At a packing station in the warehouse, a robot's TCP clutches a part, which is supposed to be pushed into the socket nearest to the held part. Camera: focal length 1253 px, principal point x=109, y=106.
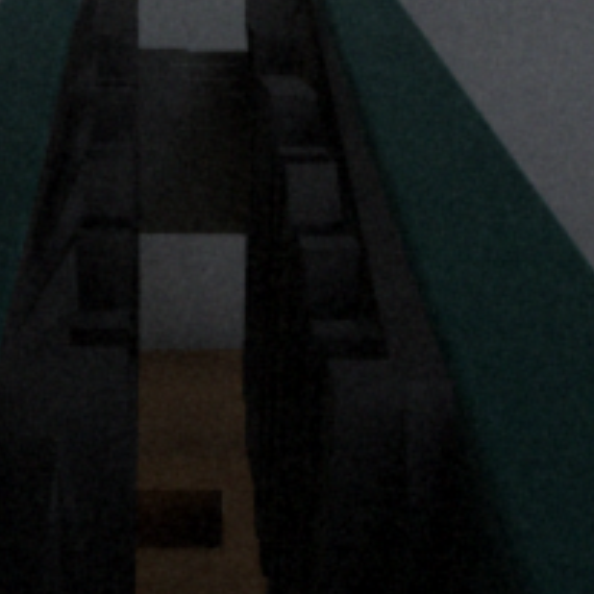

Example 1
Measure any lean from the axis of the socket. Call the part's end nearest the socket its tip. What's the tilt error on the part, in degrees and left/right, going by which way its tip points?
2° left
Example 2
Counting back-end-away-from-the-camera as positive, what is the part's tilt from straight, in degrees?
13 degrees
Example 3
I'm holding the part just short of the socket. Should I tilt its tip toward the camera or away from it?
Away from the camera.
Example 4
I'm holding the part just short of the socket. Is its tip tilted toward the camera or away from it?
Toward the camera.
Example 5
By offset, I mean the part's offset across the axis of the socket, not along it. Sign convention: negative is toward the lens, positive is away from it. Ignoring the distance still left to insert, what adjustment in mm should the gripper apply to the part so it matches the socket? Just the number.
-2.1
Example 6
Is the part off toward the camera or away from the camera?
away from the camera
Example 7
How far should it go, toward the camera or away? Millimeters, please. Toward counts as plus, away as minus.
+2.1 mm
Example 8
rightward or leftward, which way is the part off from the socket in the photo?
rightward
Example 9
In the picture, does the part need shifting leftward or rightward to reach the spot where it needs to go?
It needs shifting leftward.
